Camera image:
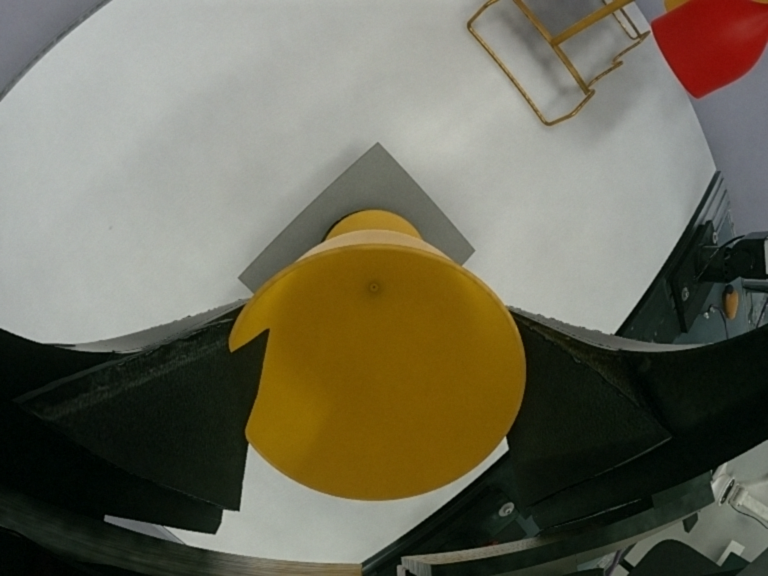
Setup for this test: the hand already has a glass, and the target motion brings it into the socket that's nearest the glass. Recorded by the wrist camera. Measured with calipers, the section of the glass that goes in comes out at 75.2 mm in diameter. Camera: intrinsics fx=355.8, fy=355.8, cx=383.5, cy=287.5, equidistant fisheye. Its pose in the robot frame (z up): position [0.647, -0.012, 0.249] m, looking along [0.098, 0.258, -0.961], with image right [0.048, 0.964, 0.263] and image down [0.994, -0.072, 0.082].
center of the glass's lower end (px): x=374, y=263
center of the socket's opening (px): x=370, y=263
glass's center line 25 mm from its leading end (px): x=374, y=272
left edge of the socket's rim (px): x=316, y=264
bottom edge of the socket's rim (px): x=370, y=316
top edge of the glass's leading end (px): x=374, y=209
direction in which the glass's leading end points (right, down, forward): [-0.03, -0.28, 0.96]
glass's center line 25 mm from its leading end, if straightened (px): x=383, y=264
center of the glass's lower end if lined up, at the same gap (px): x=375, y=263
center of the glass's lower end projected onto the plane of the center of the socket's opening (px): x=369, y=263

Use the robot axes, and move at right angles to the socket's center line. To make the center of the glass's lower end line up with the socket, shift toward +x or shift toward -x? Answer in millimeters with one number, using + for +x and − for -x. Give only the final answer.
+0.1

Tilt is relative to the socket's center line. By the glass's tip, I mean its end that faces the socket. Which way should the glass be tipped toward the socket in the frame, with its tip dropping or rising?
dropping

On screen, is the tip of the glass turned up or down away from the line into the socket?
up

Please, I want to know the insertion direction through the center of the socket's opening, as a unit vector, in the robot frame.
[0.00, 0.00, -1.00]

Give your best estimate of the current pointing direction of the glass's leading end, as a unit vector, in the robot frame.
[-0.19, 0.24, -0.95]

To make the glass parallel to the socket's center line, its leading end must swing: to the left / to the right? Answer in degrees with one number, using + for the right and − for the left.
-13

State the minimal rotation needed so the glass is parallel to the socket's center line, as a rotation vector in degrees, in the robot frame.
[-14, -11, 0]
